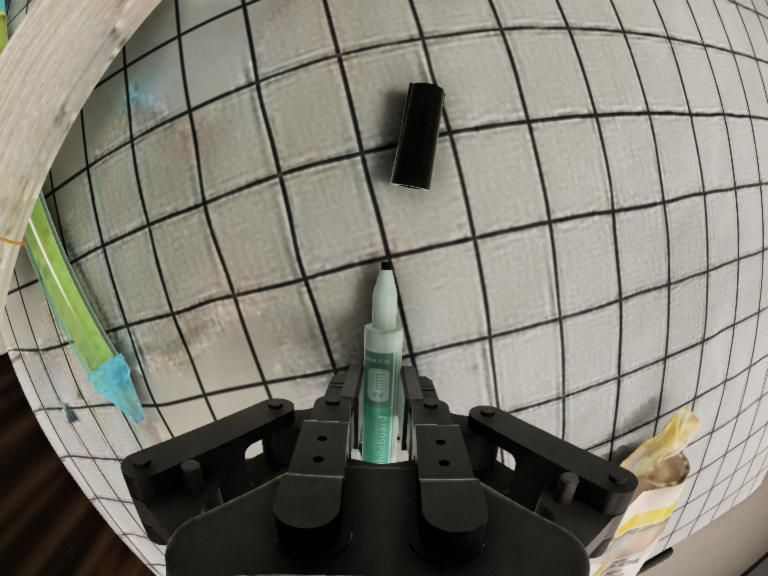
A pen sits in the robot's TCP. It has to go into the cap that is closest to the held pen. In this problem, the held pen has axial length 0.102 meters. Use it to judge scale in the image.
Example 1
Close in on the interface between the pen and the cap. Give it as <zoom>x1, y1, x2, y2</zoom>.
<zoom>280, 150, 490, 360</zoom>
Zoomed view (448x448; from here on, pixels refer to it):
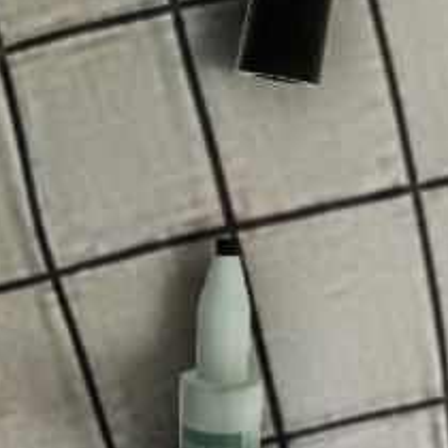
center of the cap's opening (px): [277, 79]
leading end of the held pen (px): [227, 238]
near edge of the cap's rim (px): [278, 77]
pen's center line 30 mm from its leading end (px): [221, 391]
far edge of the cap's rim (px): [277, 81]
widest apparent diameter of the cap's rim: 56 px
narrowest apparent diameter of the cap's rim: 4 px
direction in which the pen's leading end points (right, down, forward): [0.04, -0.99, -0.16]
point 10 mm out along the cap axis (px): [268, 132]
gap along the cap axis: 31 mm
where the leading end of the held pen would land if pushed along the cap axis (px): [255, 76]
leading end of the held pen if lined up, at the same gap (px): [248, 243]
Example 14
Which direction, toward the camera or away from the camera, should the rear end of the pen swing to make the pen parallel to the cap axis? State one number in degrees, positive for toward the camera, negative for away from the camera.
-4
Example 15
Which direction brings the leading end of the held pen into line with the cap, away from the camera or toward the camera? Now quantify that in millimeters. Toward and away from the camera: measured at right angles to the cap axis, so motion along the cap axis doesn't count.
Unclear from this view: somewhere between 13 mm toward and 13 mm away. I'd look again from closer, or from another side.
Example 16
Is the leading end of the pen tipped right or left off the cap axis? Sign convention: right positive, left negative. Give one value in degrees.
-8
